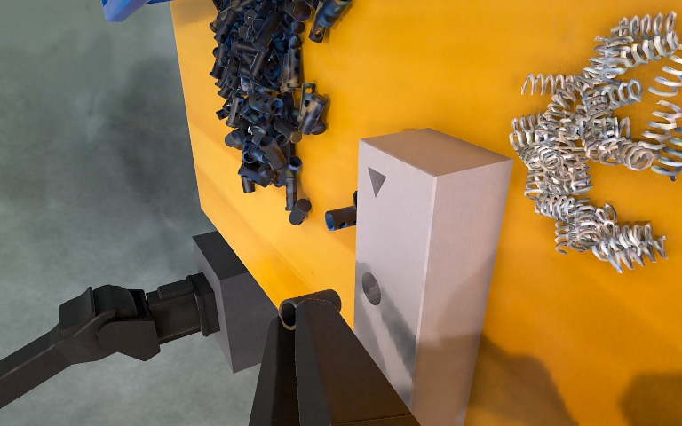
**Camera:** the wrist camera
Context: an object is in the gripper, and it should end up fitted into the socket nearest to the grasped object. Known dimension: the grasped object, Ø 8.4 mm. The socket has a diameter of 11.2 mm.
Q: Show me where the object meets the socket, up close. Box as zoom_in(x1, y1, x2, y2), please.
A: zoom_in(220, 190, 400, 370)
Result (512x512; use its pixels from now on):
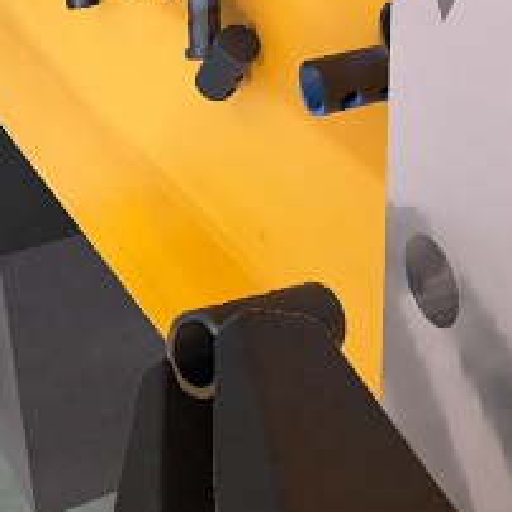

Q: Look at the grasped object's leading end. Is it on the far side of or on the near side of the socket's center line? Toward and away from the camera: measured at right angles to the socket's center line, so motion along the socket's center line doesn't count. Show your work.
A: Leading end at [318, 320], socket at [430, 280]
Gap along the axis ≈ 15.7 mm
Pushed straight in, it lands at [440, 278]
Its miss has a component of 9.8 px to the near side
Scale that way ≈ 4.13 px/mm
Offset = 9.8 / 4.13 = 2.4 mm
Answer: Near side

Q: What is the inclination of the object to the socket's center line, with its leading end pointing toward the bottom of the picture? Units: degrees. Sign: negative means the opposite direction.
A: 2

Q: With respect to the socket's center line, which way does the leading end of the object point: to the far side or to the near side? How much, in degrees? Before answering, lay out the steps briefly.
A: If it were straight, the object would be seen about 67° from end-on
It's seen about 42° from end-on
Its tail end leans 67 - 42 = 25° to the near side, so its leading end points to the far side
Answer: Far side, 25°
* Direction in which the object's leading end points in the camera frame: [0.63, -0.03, 0.77]
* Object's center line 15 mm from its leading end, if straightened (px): [189, 364]
